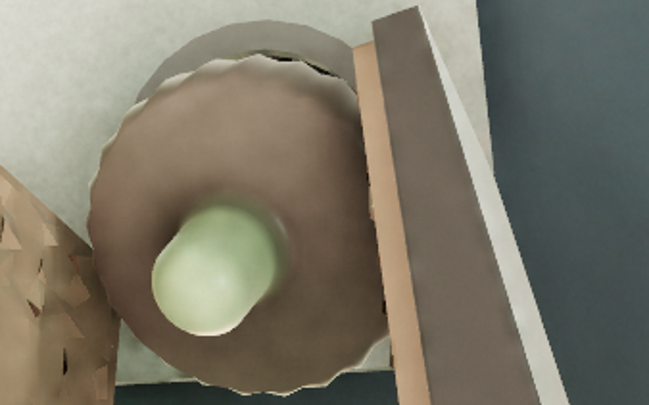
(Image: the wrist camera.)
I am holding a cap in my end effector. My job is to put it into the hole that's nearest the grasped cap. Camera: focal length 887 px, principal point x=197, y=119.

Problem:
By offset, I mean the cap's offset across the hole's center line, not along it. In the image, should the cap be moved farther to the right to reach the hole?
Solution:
No
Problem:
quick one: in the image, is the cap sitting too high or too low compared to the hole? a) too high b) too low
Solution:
b
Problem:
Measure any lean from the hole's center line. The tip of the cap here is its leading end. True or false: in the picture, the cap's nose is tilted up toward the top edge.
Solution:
True
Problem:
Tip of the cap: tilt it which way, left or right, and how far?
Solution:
9° to the left
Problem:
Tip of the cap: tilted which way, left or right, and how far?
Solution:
9° to the right
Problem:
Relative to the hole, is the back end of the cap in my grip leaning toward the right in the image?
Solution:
No
